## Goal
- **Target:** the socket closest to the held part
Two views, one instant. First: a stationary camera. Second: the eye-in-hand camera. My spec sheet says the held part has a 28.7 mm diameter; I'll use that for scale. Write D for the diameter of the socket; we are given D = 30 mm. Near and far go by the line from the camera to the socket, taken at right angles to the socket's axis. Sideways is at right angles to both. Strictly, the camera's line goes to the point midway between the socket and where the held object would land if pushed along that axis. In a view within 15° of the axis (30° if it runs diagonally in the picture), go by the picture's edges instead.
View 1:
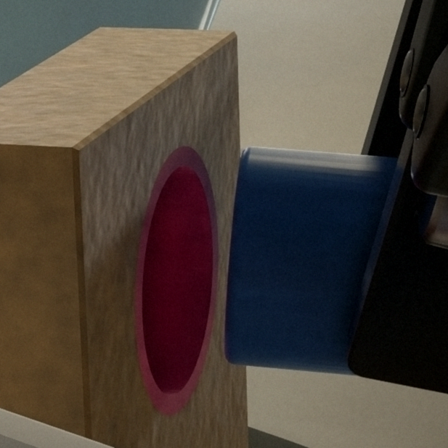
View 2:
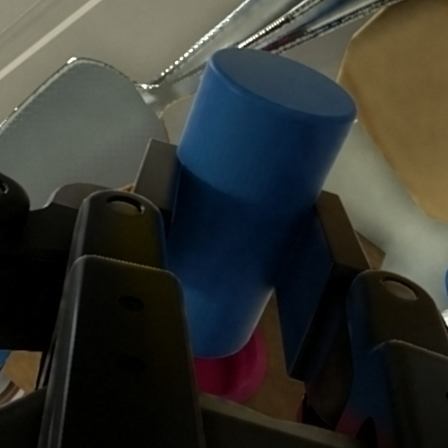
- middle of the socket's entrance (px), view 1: (179, 280)
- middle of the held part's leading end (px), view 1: (233, 254)
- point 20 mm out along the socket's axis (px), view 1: (328, 290)
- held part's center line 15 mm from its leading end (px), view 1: (348, 264)
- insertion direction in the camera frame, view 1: [-0.92, -0.05, 0.38]
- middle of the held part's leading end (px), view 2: (189, 310)
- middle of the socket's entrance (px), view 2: (200, 332)
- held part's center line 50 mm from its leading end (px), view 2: (270, 115)
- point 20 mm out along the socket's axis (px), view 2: (243, 282)
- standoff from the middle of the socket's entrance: 5.9 mm
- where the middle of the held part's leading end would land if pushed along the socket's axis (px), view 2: (177, 324)
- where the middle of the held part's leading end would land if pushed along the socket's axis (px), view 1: (190, 251)
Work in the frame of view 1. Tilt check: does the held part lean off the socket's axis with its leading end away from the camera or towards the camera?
towards
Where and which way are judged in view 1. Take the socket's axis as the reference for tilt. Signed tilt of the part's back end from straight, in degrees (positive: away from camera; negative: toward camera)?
+13.9°
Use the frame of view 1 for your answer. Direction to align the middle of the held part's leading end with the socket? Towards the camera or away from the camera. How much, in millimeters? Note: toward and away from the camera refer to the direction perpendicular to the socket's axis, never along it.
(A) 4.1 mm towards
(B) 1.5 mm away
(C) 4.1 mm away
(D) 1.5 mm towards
A
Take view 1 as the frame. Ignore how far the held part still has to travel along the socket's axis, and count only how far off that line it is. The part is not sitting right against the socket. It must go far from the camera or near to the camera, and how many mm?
Near to the camera, by 4.1 mm.
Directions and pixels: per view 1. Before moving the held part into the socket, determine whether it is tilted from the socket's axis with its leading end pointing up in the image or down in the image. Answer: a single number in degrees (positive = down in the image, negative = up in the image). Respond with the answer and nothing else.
-1.2
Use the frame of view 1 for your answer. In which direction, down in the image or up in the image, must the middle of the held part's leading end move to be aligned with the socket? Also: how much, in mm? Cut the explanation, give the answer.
down, 3.9 mm
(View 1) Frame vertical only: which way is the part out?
Toward the top
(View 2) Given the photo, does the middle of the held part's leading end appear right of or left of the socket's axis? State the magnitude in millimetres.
left, 4.9 mm
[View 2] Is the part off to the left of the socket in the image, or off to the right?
It's off to the left.
